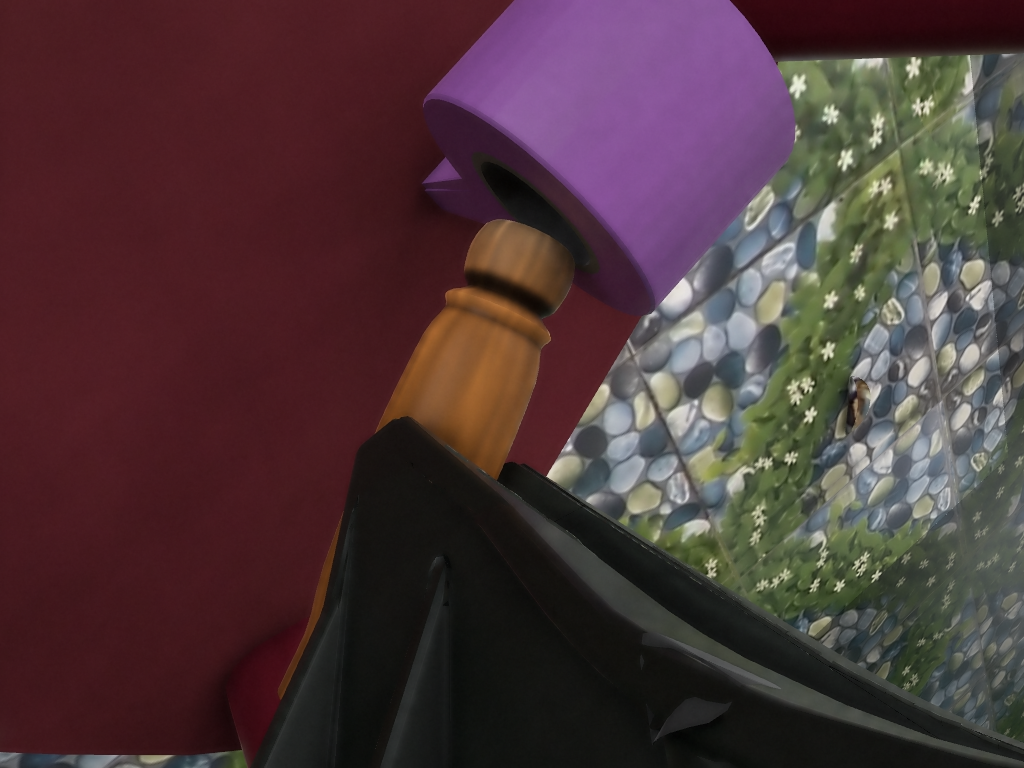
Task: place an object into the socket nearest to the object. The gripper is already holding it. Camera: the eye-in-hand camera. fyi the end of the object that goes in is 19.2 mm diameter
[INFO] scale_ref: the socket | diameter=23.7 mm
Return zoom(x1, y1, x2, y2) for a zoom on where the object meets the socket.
zoom(350, 180, 740, 570)
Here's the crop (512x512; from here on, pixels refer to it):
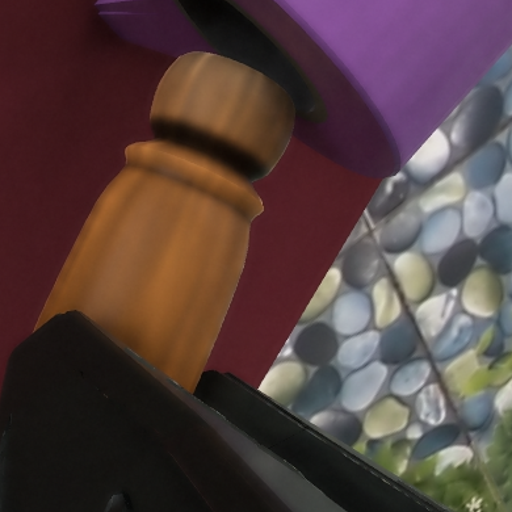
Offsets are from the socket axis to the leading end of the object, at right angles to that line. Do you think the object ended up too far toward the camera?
No
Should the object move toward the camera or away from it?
toward
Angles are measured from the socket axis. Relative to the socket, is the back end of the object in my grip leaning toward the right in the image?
Yes
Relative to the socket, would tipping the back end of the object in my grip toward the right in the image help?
No
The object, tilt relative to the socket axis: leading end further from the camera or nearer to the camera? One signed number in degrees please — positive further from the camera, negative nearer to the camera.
7
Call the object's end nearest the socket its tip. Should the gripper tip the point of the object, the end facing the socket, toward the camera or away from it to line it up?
Toward the camera
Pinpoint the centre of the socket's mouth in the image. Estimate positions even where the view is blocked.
(243, 46)
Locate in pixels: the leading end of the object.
(239, 79)
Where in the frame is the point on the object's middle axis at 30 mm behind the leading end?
(145, 289)
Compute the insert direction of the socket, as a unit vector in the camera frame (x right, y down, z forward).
[0.67, -0.75, 0.04]
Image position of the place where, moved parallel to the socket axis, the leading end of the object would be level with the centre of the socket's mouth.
(251, 65)
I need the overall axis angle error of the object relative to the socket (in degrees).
18°
